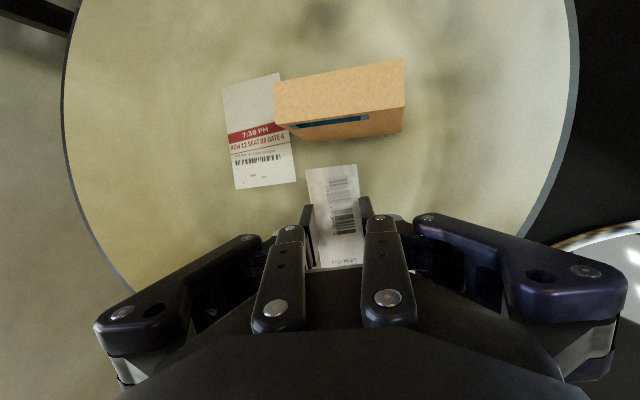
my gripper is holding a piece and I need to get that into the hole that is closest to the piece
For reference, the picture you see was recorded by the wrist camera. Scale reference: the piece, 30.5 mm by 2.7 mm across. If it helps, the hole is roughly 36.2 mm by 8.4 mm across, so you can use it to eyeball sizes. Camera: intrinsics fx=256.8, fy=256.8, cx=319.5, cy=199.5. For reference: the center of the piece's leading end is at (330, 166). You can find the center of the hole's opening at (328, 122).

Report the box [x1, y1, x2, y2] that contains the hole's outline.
[294, 115, 362, 128]

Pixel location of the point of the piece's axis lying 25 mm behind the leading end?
(335, 208)

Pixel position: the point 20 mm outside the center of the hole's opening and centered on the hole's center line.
(330, 159)

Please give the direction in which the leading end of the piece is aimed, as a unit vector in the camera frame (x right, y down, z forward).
[-0.13, -0.98, -0.12]

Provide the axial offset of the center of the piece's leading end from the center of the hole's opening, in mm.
23.0

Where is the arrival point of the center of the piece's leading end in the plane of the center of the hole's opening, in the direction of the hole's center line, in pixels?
(328, 126)

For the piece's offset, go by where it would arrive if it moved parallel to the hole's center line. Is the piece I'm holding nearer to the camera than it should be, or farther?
It's farther than it should be.

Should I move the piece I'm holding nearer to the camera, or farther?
I should move it nearer.

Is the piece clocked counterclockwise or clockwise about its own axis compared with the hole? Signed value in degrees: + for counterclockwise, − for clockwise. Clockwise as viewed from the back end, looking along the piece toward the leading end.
-10

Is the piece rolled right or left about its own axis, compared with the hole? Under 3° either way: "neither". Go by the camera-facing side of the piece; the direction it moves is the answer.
right

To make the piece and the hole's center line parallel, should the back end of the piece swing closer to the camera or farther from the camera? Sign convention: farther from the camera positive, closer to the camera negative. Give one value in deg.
-6

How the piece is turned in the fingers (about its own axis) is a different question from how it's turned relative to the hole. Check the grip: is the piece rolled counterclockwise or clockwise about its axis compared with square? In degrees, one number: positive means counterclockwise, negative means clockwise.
2

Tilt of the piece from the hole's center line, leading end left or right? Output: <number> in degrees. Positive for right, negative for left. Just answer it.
-4

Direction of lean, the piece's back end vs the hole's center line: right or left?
right

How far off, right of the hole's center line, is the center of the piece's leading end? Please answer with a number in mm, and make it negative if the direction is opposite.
0.1
